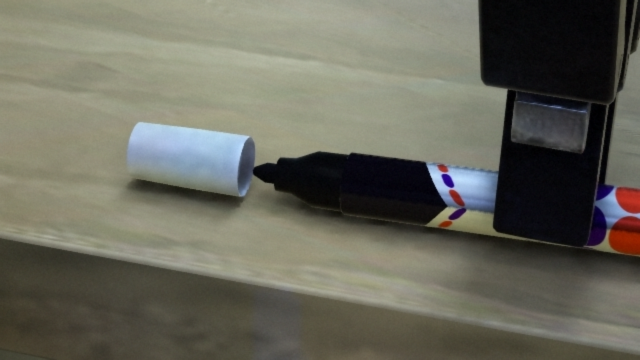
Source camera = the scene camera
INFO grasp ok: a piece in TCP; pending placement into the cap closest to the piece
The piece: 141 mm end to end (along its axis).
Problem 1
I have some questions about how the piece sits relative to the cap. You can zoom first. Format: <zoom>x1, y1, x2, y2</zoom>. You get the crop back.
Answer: <zoom>230, 60, 420, 250</zoom>
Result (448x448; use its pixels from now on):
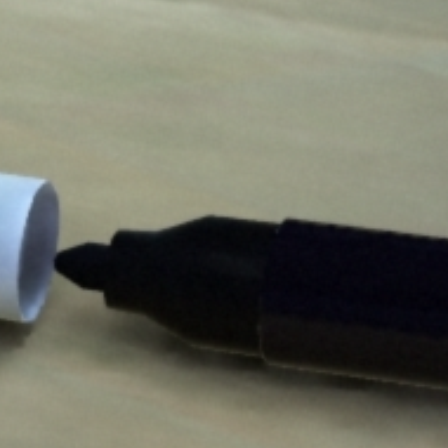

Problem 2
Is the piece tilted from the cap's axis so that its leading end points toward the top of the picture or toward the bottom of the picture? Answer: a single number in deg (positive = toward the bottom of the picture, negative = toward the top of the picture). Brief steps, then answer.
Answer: Leading end at (53, 261)
30 mm back along its center line: (344, 300)
If it were straight, that would be at (344, 305)
The difference has a component of 5.3 px toward the top of the picture
At about 10.14 px/mm, that's 5.3 / 10.14 = 0.5 mm
Its tail end leans asin(0.5 / 30) = 1° that way, so its leading end points toward the bottom of the picture
=> 1

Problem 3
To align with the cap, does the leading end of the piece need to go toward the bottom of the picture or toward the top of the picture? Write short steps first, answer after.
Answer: Leading end at (53, 261), cap at (38, 251)
Gap along the axis ≈ 0.9 mm
Pushed straight in, it lands at (44, 259)
Its miss has a component of 7.1 px toward the bottom of the picture
Scale that way ≈ 10.0 px/mm
Offset = 7.1 / 10.0 = 0.7 mm
=> up

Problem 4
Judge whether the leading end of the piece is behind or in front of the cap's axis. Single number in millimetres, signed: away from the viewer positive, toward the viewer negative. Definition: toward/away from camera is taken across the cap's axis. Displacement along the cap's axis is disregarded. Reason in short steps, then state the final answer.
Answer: Leading end at (53, 261), cap at (38, 251)
Gap along the axis ≈ 0.9 mm
Pushed straight in, it lands at (44, 259)
Its miss has a component of 7.5 px away from the viewer
Scale that way ≈ 2.56 px/mm
Offset = 7.5 / 2.56 = 2.9 mm
=> 2.9
